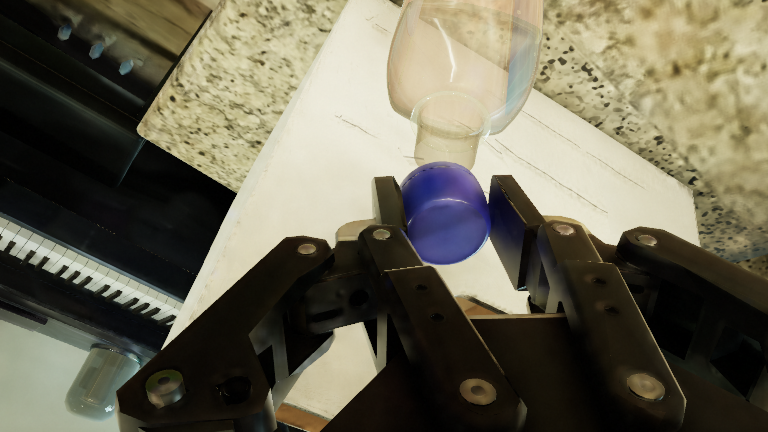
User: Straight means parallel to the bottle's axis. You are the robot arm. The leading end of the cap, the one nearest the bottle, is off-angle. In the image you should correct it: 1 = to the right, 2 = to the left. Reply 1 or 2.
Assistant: 1
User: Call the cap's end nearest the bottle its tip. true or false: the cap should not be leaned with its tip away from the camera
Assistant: true
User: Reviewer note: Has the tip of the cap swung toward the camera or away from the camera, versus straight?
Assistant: The tip has swung 17.8° away from the camera.
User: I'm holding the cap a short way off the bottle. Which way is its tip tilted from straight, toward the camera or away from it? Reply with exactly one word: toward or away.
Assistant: away
